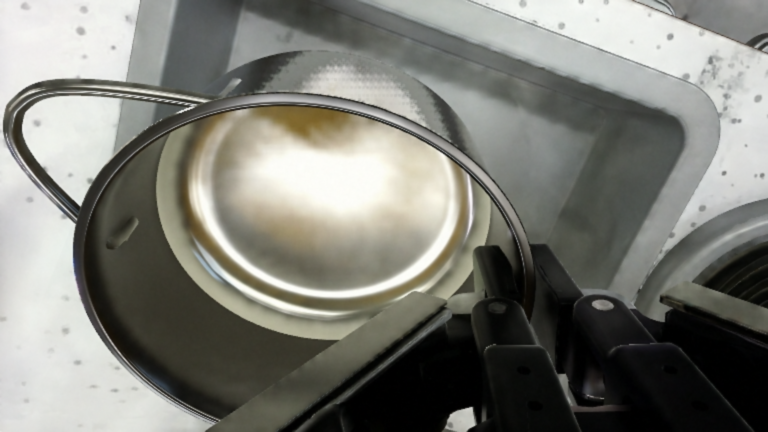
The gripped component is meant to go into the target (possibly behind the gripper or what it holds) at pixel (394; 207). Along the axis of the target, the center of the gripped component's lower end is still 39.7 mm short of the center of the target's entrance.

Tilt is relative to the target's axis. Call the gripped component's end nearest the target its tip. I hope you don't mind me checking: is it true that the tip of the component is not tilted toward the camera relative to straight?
No

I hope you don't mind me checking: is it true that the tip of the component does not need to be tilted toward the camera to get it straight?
Yes

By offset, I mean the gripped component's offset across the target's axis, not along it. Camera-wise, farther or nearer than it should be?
Nearer

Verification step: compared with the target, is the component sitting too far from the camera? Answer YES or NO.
NO
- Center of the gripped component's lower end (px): (329, 199)
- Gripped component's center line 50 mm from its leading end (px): (313, 285)
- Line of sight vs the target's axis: 20 degrees
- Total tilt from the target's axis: 13 degrees
